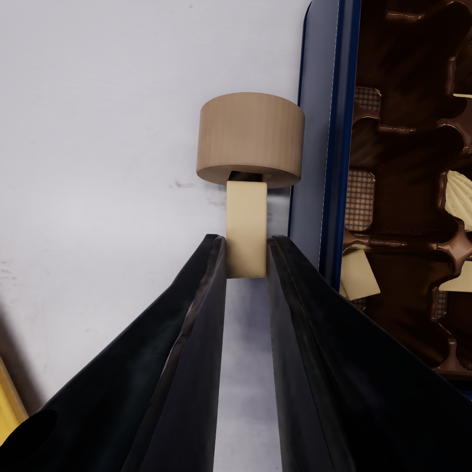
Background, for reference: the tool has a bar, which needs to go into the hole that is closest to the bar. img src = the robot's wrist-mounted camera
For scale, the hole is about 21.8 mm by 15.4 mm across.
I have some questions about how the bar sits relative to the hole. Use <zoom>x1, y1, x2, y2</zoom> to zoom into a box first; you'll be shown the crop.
<zoom>160, 130, 310, 280</zoom>
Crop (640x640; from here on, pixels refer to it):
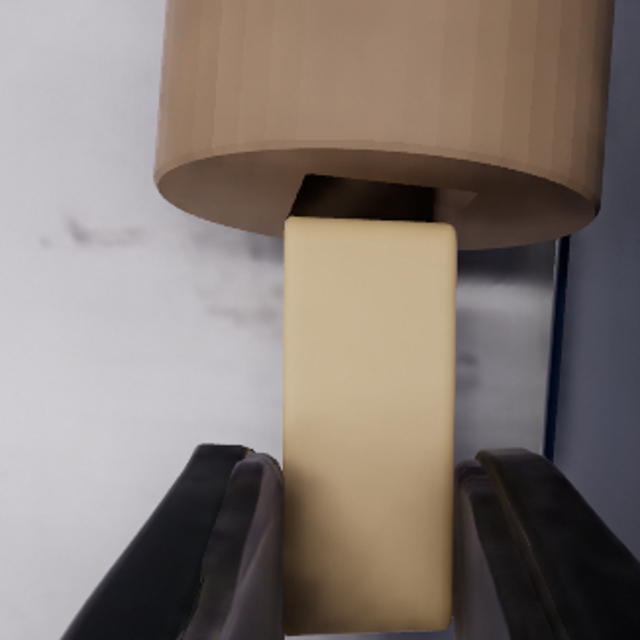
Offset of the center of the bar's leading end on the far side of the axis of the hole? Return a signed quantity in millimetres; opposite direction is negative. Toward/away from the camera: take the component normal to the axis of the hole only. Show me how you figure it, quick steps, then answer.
Leading end at (373,232), hole at (374,208)
Gap along the axis ≈ 3.0 mm
Pushed straight in, it lands at (375,199)
Its miss has a component of 9.4 px to the near side
Scale that way ≈ 2.4 px/mm
Offset = 9.4 / 2.4 = 3.9 mm
So: -3.9
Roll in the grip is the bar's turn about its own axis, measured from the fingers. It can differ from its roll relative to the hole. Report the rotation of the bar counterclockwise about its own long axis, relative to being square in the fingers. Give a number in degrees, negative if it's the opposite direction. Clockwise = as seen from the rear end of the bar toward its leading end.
3
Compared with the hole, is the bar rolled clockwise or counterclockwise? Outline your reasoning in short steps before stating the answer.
Across its leading end, its midline runs from (295,232) to (452,231)
Matched to the hole, that would run from (295,230) to (450,233)
So it's rolled about 10° counterclockwise
So: Counterclockwise
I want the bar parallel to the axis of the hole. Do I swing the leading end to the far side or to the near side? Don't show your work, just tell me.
Far side
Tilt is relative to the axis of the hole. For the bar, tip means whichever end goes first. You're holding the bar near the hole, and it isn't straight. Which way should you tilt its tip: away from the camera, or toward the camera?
away
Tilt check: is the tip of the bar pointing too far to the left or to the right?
left
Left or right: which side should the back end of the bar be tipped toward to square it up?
Left
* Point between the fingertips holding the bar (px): (372,431)
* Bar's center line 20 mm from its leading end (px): (372,449)
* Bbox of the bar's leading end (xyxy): [286, 212, 455, 248]
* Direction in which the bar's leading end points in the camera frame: [0.00, -1.00, -0.03]
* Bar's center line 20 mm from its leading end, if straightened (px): (357,449)
